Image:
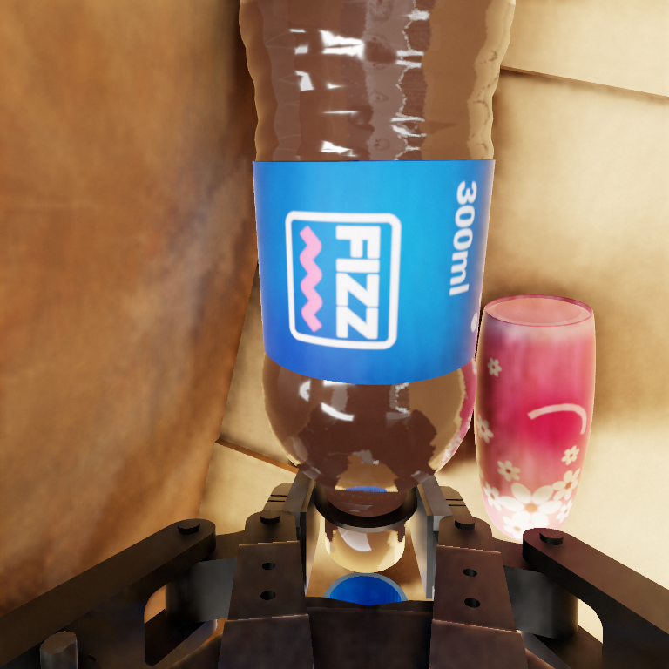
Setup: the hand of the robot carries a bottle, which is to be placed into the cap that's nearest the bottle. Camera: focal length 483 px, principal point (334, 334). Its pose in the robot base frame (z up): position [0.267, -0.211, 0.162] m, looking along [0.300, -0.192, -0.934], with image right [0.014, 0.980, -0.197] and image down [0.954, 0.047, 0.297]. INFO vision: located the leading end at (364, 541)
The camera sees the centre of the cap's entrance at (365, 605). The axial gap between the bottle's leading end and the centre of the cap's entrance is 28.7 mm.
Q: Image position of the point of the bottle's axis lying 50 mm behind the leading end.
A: (367, 401)
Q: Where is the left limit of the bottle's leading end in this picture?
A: (325, 539)
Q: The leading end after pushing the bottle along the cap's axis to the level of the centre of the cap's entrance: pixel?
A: (364, 611)
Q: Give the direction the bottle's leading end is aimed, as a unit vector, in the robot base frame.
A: [1.00, -0.02, -0.05]
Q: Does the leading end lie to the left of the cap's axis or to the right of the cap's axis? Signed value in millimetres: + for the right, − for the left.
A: -0.2
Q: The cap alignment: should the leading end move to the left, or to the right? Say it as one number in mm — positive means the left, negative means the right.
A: -0.2
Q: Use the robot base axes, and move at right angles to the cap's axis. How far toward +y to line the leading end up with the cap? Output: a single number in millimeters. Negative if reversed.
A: -0.1
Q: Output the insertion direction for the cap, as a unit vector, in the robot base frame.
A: [1.00, 0.01, 0.00]
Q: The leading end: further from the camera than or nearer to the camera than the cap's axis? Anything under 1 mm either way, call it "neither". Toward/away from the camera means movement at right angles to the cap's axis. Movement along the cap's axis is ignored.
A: Nearer
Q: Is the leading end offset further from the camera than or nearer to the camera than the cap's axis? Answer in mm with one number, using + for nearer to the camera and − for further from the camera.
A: 2.4
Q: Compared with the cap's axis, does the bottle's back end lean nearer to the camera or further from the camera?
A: Nearer
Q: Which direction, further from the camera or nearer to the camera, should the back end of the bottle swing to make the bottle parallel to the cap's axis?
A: Further
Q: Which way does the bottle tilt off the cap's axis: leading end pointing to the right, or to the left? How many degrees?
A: Left, 1 degree
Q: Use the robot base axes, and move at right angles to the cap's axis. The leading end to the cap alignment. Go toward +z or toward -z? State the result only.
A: -z
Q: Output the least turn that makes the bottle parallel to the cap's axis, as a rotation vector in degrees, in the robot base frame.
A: [0, -3, 1]
